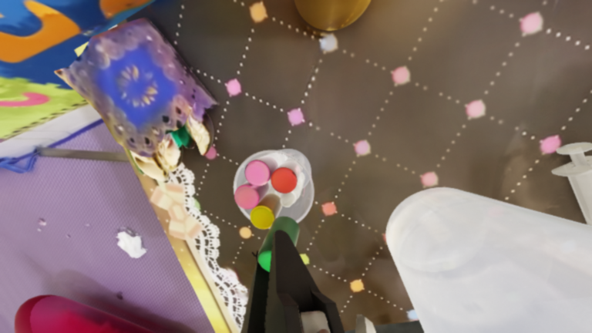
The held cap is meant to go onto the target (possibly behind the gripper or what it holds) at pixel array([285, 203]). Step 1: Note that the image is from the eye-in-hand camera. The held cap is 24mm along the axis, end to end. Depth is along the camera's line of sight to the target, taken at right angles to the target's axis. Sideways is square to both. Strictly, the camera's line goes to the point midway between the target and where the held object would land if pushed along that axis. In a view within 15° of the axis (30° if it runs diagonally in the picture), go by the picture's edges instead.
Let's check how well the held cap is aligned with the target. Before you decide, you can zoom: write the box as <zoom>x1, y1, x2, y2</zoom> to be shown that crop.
<zoom>230, 170, 330, 270</zoom>
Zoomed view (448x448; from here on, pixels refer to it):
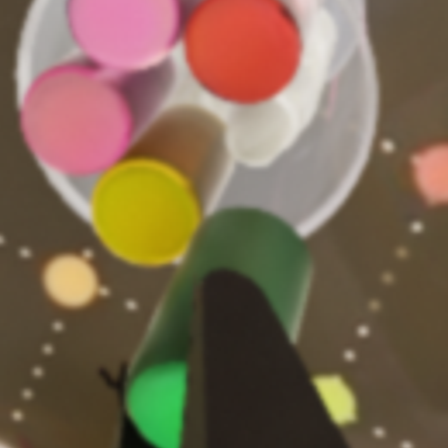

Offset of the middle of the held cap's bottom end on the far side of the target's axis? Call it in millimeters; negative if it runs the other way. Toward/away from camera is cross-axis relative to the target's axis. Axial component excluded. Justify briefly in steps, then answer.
Leading end at (250, 259), target at (249, 148)
Gap along the axis ≈ 15.2 mm
Pushed straight on, it lands at (268, 205)
Its miss has a component of 45.4 px further from the camera
Scale that way ≈ 6.28 px/mm
Offset = 45.4 / 6.28 = 7.2 mm
Answer: 7.2

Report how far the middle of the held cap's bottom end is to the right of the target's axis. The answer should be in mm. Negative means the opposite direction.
5.8

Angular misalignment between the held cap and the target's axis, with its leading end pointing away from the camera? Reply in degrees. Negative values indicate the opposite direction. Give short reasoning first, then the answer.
Leading end at (250, 259)
10 mm back along its center line: (229, 317)
If it were straight, that would be at (235, 303)
The difference has a component of 15.9 px further from the camera
At about 7.55 px/mm, that's 15.9 / 7.55 = 2.1 mm
Its tail end leans asin(2.1 / 10) = 12° that way, so its leading end points nearer to the camera
Answer: -12

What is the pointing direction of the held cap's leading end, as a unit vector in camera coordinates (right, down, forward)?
[0.19, -0.37, 0.91]

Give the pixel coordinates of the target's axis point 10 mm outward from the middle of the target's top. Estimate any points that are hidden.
(236, 176)

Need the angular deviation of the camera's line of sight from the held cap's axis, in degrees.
44

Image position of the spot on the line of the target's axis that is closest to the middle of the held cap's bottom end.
(228, 193)
